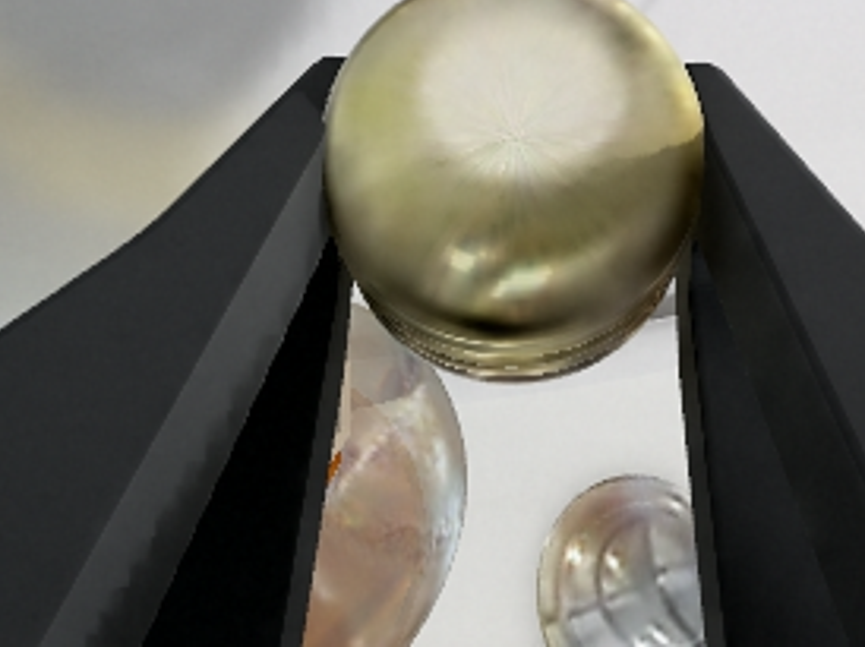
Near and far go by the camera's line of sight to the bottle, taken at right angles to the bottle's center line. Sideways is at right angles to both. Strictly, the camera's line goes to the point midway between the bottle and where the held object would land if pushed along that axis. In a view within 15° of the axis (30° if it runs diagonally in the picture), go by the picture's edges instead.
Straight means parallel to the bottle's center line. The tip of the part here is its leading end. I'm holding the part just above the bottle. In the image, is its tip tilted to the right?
Yes
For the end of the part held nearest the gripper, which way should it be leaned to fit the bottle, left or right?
right
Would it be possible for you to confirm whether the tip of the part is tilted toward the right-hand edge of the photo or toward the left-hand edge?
It is tilted toward the right-hand edge.
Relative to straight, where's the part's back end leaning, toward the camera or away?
It's leaning toward the camera.
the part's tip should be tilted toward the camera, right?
yes
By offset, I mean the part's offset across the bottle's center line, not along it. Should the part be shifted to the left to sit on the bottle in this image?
Yes
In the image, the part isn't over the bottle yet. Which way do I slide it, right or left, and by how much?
Left, 11.2 mm
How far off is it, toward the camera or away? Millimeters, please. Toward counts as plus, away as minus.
+3.1 mm
